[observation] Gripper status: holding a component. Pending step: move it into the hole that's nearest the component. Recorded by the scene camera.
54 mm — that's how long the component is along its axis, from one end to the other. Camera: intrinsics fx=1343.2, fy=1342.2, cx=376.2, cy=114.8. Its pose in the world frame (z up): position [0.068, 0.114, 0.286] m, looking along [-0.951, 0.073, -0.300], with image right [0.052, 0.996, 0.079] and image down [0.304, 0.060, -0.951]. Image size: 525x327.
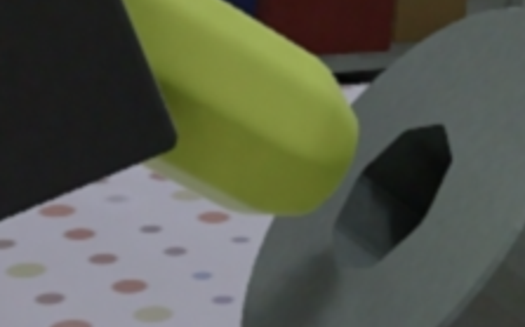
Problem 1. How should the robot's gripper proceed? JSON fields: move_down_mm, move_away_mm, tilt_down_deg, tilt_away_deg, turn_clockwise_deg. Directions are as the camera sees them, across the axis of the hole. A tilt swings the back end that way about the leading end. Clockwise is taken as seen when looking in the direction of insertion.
{"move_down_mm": -1.4, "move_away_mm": -1.1, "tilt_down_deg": -6, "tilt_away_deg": 3, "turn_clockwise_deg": 0}

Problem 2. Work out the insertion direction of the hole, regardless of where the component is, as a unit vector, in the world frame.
[-0.17, 0.79, -0.59]

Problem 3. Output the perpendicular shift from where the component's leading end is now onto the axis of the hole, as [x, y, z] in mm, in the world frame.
[0.7, 1.1, 1.3]

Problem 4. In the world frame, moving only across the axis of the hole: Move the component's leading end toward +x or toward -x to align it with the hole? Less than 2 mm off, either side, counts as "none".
none

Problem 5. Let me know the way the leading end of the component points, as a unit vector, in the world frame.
[-0.24, 0.82, -0.51]

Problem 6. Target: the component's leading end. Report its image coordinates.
(326, 165)

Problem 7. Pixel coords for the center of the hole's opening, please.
(389, 195)

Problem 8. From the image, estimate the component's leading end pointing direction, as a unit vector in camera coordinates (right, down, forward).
[0.77, 0.46, 0.44]

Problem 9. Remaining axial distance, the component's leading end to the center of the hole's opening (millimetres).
7.9 mm

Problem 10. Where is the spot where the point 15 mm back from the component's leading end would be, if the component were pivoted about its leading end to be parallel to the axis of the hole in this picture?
(222, 89)

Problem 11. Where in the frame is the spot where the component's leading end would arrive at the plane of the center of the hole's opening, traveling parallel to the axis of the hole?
(378, 203)
